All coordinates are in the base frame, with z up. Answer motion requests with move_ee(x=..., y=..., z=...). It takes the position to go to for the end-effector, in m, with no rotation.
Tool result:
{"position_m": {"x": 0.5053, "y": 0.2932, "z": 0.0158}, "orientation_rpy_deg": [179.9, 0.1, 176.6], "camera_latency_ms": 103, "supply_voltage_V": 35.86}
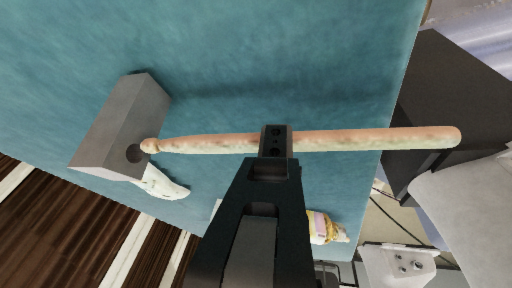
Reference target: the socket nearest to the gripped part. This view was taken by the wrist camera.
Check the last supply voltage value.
35.86 V
